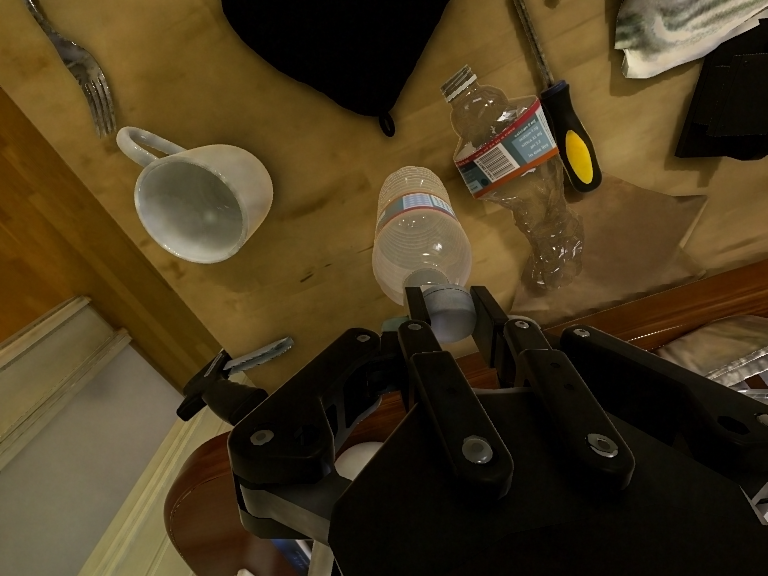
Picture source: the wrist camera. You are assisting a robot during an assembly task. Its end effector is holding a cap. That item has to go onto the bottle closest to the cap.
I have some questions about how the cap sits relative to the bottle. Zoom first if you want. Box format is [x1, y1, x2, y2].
[380, 210, 520, 350]
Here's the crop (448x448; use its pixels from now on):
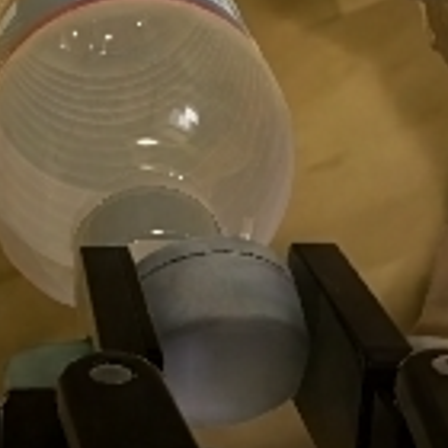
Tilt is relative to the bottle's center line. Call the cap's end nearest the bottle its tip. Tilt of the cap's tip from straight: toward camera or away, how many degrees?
Toward, 15°
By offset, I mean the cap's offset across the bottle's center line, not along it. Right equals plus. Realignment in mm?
-7.2 mm
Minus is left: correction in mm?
-7.2 mm
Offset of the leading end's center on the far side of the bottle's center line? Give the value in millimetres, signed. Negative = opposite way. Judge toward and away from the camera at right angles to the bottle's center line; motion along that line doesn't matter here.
-7.6
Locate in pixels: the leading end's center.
(202, 297)
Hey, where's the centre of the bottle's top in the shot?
(155, 300)
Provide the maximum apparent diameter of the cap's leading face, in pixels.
182 px
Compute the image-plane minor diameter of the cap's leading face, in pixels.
118 px
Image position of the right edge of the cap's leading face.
(292, 280)
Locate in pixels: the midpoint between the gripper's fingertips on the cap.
(202, 299)
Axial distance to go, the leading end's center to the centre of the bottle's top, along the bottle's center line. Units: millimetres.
13.1 mm
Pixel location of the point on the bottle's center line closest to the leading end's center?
(162, 347)
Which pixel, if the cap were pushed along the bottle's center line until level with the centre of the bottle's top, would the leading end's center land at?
(192, 252)
